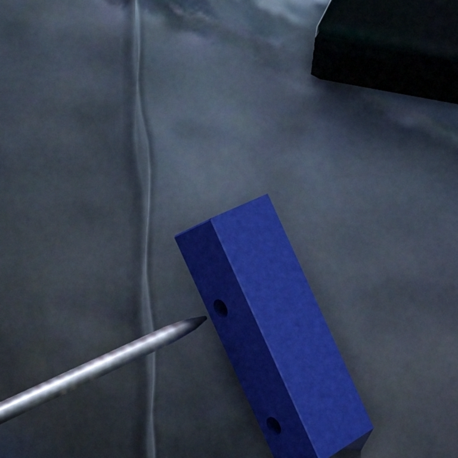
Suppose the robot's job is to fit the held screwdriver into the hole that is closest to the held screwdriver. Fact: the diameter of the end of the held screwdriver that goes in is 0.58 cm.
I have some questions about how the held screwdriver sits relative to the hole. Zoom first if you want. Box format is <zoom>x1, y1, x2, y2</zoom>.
<zoom>140, 280, 240, 380</zoom>
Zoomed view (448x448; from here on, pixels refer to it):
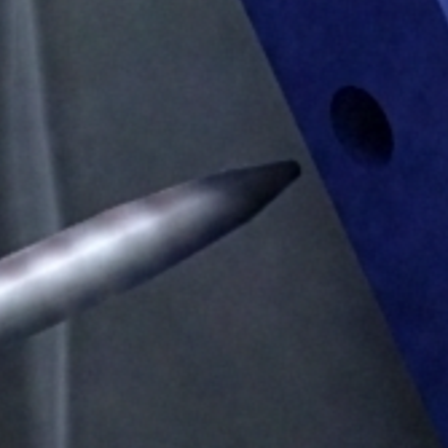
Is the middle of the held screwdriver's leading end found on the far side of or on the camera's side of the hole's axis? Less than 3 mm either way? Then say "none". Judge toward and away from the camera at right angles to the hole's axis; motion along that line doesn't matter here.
none
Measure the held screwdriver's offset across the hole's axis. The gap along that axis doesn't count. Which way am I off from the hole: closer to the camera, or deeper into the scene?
Deeper into the scene.
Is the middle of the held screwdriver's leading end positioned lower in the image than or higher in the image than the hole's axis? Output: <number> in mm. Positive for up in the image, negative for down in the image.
-0.4
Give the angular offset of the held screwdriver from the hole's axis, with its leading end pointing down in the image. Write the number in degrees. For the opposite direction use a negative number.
1
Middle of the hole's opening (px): (361, 128)
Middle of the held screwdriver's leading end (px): (294, 168)
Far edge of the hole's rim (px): (337, 140)
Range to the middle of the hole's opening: 40.2 cm
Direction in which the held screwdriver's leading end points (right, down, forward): [0.72, -0.30, 0.63]
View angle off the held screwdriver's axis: 54 degrees
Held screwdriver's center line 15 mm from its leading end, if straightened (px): (140, 245)
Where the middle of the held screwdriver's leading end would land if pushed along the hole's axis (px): (352, 139)
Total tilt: 1 degree
